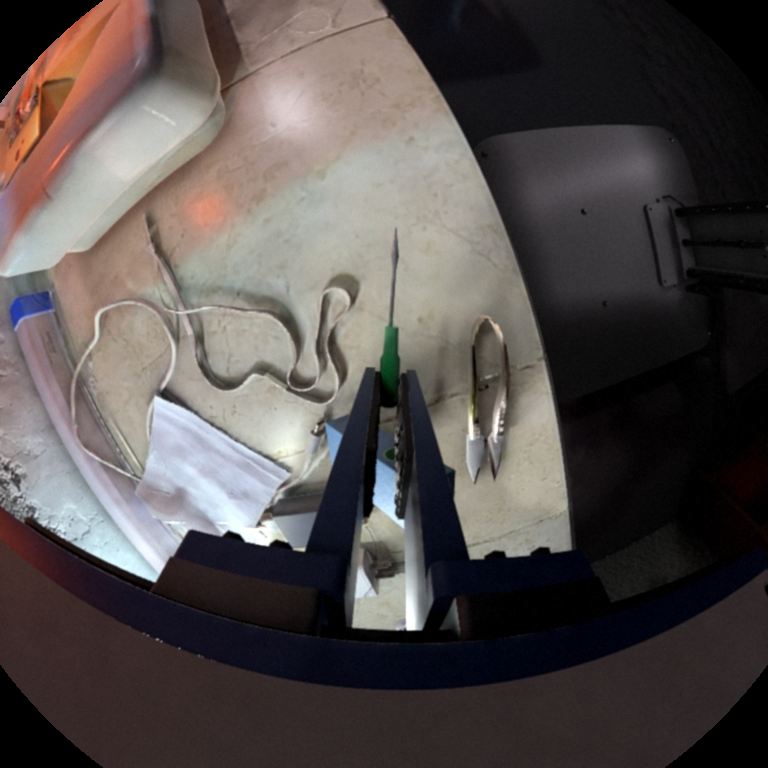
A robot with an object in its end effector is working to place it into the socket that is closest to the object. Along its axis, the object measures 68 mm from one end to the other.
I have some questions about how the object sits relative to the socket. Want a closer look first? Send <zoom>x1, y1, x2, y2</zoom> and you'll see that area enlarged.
<zoom>280, 320, 490, 530</zoom>
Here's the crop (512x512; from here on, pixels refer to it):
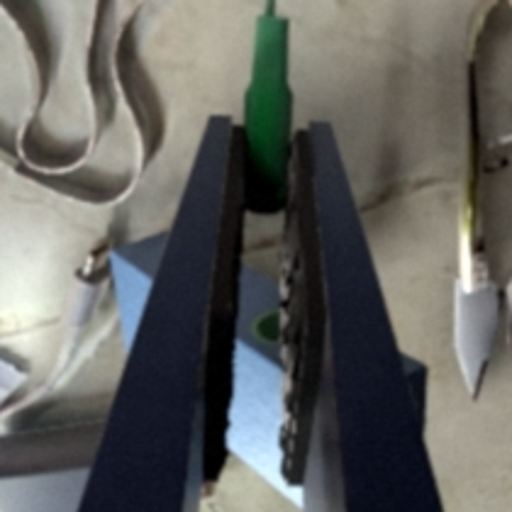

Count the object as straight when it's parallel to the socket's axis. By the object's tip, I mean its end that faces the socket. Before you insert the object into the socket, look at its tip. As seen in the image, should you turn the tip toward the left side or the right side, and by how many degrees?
The right side, 7 degrees

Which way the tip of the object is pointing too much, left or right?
It points too much to the left.

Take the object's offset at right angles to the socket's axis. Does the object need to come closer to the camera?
No.

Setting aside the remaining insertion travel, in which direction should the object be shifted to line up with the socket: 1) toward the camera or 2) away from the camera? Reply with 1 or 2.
2

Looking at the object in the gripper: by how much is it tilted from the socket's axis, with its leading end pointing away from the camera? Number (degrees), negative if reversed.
-1

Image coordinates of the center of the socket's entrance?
(286, 326)

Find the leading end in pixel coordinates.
(263, 208)

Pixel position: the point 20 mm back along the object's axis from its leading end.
(269, 88)

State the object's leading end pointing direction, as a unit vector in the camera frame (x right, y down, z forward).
[-0.04, 0.95, 0.31]

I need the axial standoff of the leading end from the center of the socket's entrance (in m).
0.0260

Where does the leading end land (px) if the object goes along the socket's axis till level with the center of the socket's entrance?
(273, 344)

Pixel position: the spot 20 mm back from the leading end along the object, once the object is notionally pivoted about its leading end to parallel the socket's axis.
(254, 89)
